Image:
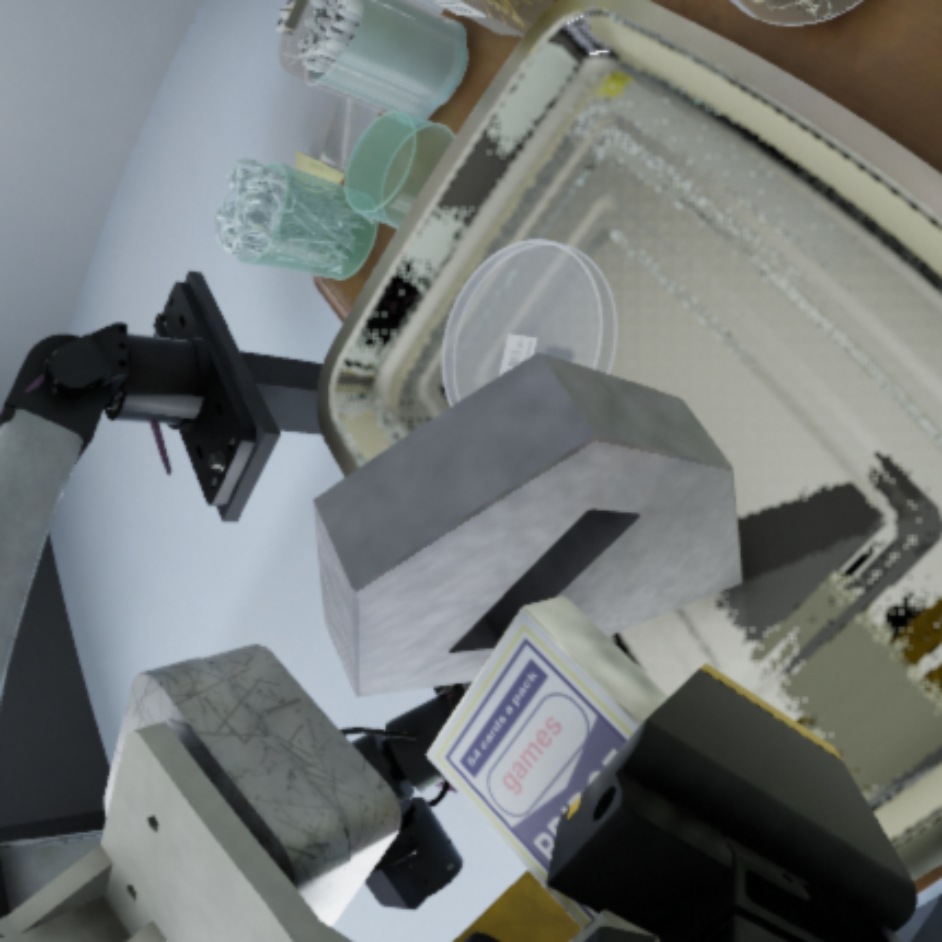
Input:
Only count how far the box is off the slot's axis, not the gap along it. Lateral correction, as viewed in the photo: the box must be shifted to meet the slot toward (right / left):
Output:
Right
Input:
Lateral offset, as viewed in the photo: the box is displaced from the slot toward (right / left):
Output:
Left
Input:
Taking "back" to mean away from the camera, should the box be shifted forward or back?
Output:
forward
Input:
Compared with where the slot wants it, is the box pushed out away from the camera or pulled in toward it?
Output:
Pushed out
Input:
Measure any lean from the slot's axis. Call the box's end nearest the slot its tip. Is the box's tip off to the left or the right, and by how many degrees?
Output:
The left, 16°
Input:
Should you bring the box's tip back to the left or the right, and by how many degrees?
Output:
The right, 16°
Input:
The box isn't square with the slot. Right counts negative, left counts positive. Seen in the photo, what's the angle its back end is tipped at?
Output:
-16°
